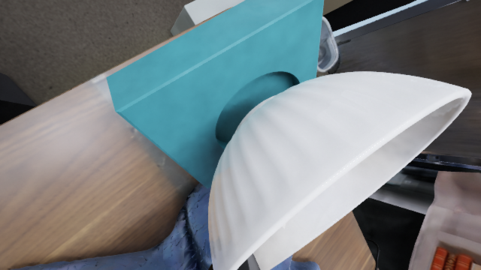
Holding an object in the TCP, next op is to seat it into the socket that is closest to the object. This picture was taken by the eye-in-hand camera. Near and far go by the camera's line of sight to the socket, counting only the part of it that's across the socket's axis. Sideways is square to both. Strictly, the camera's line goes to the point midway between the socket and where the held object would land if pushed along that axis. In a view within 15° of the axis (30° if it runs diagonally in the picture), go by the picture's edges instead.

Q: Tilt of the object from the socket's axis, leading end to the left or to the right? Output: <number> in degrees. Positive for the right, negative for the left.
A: -1

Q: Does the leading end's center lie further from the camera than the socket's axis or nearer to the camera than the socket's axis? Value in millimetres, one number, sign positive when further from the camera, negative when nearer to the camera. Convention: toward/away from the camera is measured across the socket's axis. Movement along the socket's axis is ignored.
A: -13.7
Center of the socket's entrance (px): (260, 116)
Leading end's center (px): (268, 128)
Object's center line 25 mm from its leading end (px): (291, 153)
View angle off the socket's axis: 56°
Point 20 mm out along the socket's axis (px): (275, 133)
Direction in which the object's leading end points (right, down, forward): [-0.50, -0.66, 0.56]
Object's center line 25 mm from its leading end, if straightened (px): (290, 154)
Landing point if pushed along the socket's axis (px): (252, 110)
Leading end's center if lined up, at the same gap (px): (275, 134)
